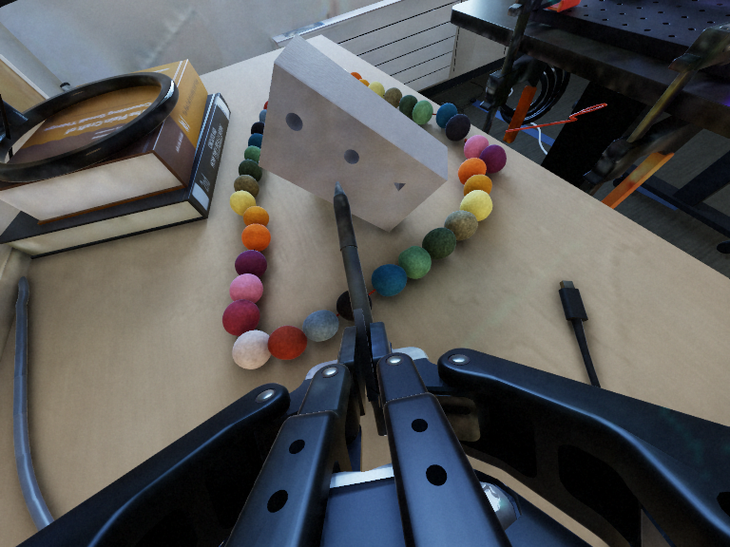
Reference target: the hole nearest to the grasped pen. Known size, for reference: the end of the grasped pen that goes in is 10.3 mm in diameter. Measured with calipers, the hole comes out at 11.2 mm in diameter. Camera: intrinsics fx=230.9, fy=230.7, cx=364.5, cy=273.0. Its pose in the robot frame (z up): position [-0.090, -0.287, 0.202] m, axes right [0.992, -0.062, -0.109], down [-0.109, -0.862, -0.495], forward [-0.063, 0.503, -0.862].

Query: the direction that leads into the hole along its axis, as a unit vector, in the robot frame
[0.22, 0.98, 0.00]
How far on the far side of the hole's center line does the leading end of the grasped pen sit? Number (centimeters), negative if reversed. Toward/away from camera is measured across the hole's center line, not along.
+0.15
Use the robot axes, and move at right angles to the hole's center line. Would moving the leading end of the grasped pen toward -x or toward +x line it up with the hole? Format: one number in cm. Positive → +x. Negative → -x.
+0.42
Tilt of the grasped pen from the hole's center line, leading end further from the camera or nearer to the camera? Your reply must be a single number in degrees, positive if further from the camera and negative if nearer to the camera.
-2
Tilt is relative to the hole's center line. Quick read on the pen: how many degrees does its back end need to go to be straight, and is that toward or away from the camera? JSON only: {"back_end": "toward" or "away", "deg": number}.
{"back_end": "toward", "deg": 2}
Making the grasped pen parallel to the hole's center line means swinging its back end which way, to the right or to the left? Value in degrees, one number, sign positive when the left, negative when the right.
+22
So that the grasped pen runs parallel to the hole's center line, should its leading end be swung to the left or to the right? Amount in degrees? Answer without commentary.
Right, 22°
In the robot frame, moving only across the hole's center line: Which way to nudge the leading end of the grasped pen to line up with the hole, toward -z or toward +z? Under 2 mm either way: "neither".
neither
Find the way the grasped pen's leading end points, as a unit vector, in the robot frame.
[-0.11, 0.98, 0.19]
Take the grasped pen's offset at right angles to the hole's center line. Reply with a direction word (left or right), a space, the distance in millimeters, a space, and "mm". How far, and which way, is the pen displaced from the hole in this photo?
left 4.1 mm
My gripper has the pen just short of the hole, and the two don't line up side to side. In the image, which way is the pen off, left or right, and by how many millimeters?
Left, 4.1 mm
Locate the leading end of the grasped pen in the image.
(337, 182)
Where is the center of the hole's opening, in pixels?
(351, 157)
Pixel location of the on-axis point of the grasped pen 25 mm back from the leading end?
(343, 214)
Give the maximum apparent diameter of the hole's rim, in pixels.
16 px
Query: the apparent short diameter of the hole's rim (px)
14 px
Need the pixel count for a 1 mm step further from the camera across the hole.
1.2
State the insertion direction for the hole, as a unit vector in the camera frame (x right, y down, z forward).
[0.16, -0.86, 0.48]
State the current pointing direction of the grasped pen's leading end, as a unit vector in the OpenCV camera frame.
[-0.19, -0.92, 0.34]
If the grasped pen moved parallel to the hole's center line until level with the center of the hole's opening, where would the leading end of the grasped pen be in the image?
(345, 156)
